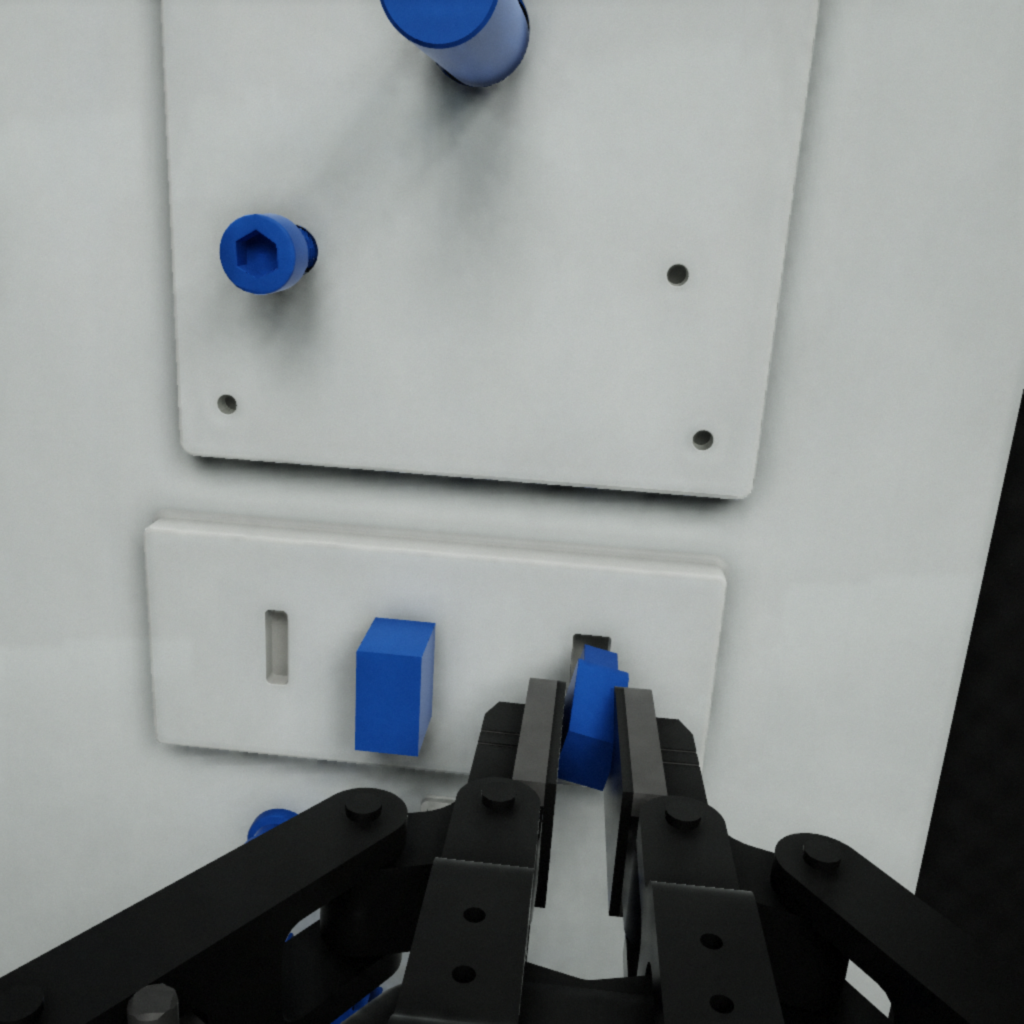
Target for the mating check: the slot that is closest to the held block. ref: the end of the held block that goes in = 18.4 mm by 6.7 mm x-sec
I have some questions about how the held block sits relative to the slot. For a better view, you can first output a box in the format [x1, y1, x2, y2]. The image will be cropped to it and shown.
[480, 610, 700, 830]
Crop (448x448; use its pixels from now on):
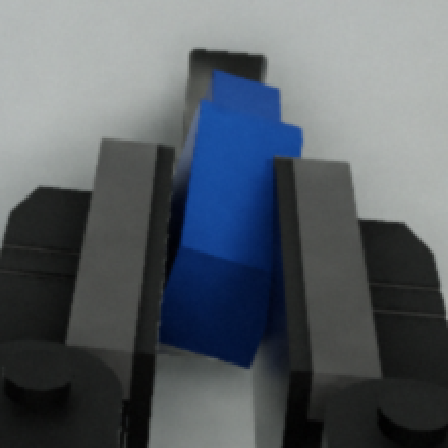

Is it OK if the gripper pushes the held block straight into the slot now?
No. Twist the held block 14° counterclockwise, as seen from its back end. Then guide it straight in.

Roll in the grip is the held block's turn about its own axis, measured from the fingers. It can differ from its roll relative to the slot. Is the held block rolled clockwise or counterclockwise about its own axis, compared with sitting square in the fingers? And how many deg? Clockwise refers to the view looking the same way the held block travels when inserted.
Clockwise, 12°

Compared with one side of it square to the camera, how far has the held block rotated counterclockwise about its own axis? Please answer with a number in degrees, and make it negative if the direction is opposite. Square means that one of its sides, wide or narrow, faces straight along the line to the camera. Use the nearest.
-16

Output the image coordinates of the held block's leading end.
[218, 160]

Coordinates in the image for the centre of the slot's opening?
[221, 142]

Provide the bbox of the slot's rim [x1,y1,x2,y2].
[178, 51, 265, 231]

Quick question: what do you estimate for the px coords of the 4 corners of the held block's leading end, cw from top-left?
[213, 69], [280, 89], [223, 248], [158, 229]

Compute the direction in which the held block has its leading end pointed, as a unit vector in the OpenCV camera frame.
[0.08, -0.32, 0.94]

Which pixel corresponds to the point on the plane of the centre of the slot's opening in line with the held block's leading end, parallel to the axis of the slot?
[219, 143]

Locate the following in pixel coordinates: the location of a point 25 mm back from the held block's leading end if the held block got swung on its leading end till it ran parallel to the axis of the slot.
[212, 296]
